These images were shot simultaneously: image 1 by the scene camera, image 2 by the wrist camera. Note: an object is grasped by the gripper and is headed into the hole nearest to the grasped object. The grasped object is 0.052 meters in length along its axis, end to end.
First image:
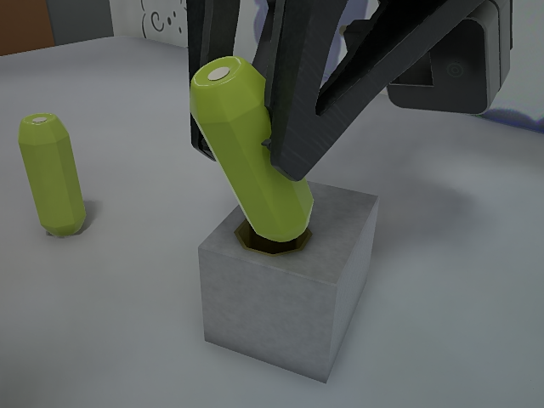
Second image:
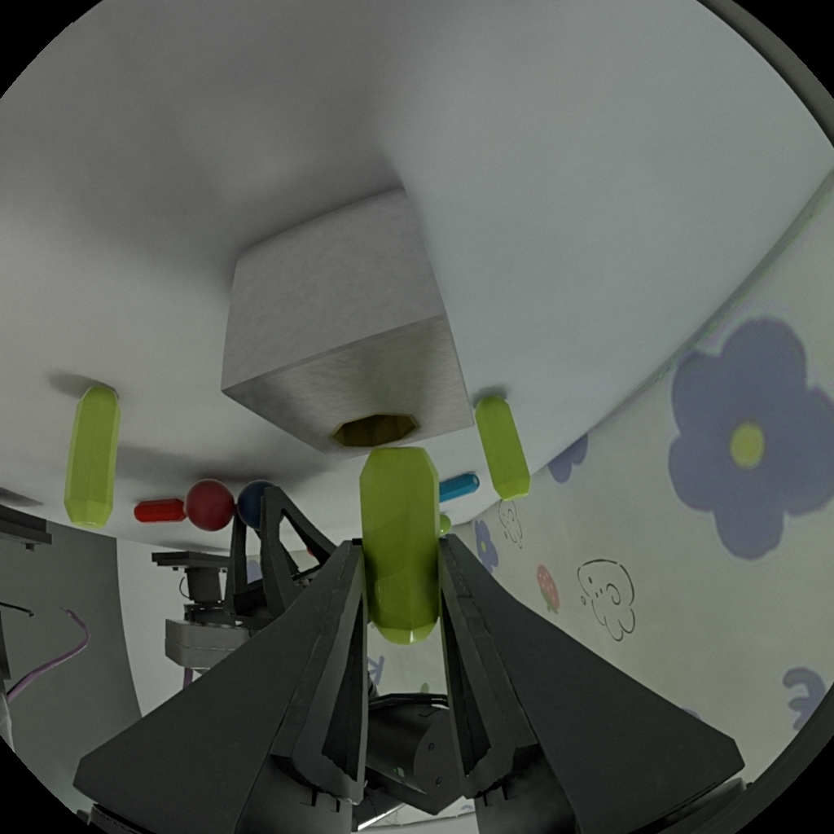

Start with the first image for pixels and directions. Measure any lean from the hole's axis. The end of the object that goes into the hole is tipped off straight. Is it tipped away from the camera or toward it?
away
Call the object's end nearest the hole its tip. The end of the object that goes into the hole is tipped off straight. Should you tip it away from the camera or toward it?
toward
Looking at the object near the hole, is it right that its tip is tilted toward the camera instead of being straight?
No
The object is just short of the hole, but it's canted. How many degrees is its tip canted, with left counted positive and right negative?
-19°
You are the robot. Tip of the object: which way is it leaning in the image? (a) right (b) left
a
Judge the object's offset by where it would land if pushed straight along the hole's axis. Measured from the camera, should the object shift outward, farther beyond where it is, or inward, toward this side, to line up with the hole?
Outward
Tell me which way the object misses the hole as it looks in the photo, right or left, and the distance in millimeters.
Right, 4.1 millimeters
